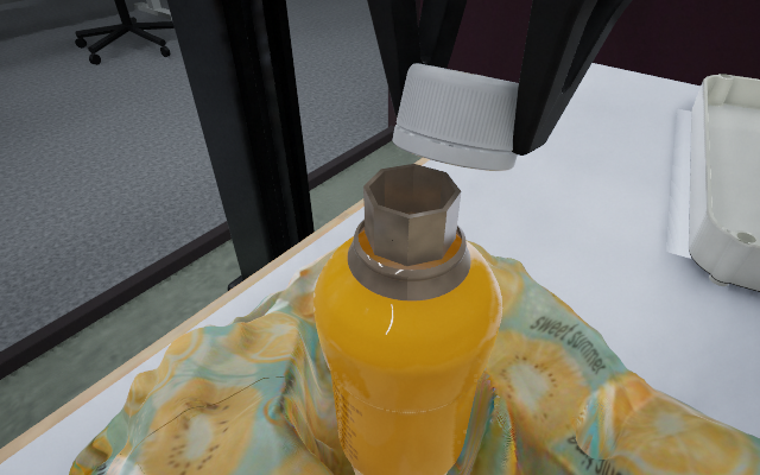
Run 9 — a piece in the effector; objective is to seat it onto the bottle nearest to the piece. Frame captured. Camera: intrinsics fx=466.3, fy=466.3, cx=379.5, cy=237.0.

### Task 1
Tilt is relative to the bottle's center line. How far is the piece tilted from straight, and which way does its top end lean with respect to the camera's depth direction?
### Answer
19 degrees, top end away from the camera

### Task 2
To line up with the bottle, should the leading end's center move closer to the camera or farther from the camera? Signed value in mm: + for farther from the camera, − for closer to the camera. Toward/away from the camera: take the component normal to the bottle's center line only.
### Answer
-2.5

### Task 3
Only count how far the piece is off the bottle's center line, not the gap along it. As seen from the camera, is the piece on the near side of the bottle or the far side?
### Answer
far

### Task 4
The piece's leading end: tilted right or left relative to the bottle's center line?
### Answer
Left

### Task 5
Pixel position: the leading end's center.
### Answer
(452, 153)

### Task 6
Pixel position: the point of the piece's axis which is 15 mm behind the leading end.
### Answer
(467, 92)

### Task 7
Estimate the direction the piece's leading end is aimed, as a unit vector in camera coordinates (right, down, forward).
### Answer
[-0.18, 0.91, 0.37]

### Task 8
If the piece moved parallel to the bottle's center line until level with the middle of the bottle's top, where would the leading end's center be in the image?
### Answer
(449, 185)

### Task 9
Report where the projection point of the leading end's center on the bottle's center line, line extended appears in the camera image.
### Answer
(413, 156)

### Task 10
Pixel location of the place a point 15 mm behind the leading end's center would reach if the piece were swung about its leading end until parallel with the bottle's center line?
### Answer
(458, 96)

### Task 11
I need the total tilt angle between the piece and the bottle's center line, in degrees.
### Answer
21 deg
